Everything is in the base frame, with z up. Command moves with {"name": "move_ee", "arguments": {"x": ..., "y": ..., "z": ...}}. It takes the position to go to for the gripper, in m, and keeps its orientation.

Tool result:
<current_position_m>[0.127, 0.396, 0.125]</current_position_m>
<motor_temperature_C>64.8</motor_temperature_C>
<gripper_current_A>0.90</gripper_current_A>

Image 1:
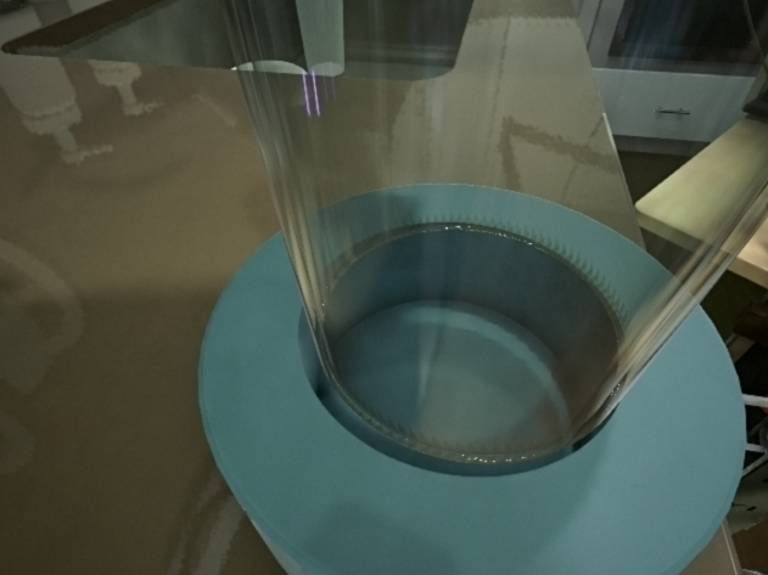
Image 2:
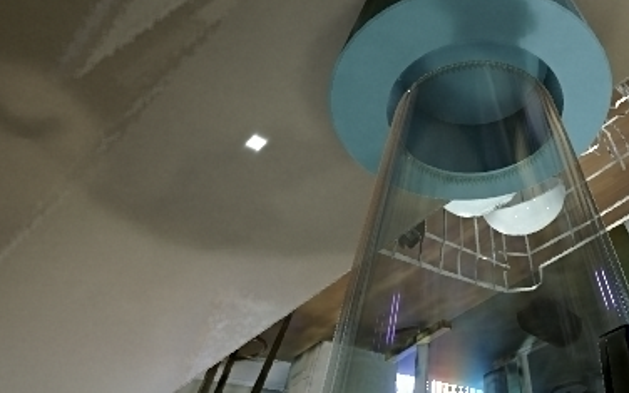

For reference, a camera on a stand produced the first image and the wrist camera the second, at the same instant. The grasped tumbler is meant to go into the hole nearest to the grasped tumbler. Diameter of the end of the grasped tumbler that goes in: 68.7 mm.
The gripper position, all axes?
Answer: [0.127, 0.396, 0.125]
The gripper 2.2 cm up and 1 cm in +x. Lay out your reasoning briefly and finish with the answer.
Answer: Now at [0.127, 0.396, 0.125]
Move by [0.010, 0.000, 0.022]
x: 0.127 + 0.010 = 0.137
y: 0.396 + 0.000 = 0.396
z: 0.125 + 0.022 = 0.147
Answer: {"name": "move_ee", "arguments": {"x": 0.137, "y": 0.396, "z": 0.147}}
